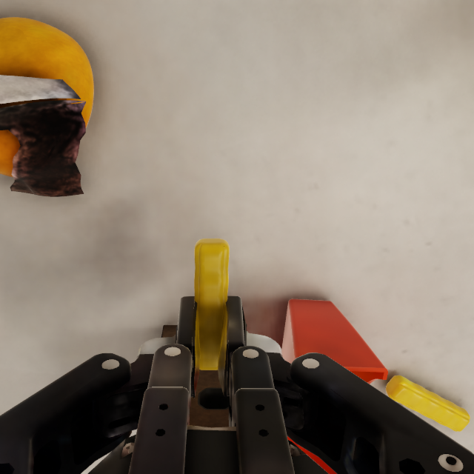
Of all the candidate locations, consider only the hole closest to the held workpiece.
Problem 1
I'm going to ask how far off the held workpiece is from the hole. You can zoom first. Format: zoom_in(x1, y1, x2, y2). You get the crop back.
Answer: zoom_in(120, 220, 360, 460)
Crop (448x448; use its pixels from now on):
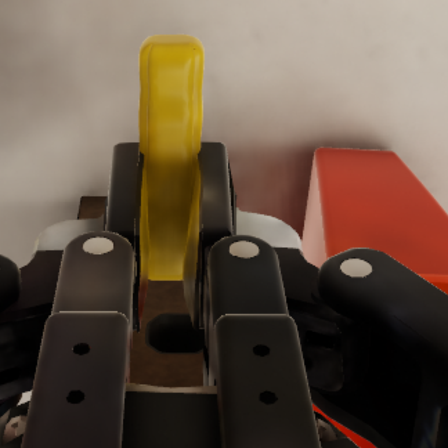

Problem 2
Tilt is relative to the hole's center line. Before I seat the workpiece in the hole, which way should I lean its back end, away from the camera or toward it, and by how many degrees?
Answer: Toward the camera, by 6 degrees.

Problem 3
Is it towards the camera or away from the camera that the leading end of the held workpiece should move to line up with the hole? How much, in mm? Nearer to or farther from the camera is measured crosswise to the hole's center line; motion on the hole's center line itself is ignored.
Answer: 0 mm

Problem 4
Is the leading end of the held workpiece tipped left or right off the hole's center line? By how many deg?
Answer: 1° right

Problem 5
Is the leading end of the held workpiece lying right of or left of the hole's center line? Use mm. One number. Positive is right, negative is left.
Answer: -3

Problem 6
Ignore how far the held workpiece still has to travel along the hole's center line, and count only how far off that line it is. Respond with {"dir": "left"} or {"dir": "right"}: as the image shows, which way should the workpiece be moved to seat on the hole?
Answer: {"dir": "right"}
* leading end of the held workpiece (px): [167, 271]
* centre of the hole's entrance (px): [179, 333]
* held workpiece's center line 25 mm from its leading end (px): [169, 165]
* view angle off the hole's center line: 51°
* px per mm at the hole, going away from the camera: 3.0
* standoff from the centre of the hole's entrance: 16 mm
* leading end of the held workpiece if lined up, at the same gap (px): [181, 272]
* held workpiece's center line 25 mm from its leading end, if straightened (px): [170, 171]
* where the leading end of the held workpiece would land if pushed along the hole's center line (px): [165, 331]
